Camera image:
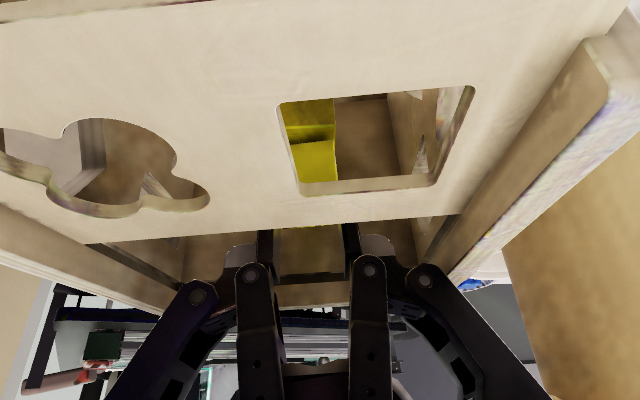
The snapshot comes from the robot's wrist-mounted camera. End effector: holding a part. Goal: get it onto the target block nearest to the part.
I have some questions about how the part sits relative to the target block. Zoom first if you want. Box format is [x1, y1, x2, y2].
[220, 100, 350, 230]
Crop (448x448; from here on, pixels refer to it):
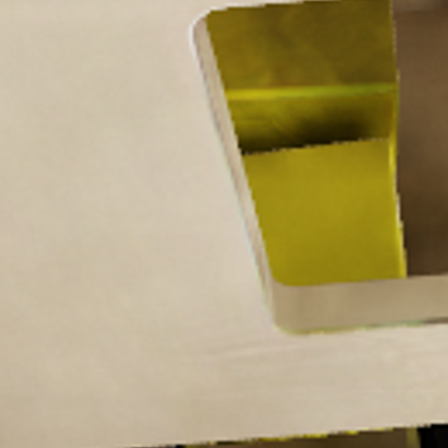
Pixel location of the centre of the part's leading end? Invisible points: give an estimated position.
[293, 212]
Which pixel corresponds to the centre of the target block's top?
[292, 162]
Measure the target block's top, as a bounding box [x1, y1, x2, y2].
[172, 88, 400, 226]
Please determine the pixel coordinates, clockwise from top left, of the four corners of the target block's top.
[172, 99], [400, 88], [395, 216], [199, 226]
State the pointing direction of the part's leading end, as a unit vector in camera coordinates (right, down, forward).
[-0.06, -0.88, 0.48]
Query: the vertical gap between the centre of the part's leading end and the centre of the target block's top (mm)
5.6 mm
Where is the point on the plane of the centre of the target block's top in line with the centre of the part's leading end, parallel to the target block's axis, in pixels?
[292, 179]
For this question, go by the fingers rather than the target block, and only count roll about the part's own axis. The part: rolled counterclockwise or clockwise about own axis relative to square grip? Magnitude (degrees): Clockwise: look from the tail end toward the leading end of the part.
Counterclockwise, 6°
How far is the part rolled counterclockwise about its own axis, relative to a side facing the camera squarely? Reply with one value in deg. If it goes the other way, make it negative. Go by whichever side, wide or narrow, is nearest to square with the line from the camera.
7
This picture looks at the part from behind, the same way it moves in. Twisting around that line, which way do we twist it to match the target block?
Clockwise.
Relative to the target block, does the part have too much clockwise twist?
No.
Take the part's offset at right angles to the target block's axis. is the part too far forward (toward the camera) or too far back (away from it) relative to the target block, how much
too far back, 4.0 mm
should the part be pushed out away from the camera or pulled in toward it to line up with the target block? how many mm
pulled in toward the camera, 4.0 mm
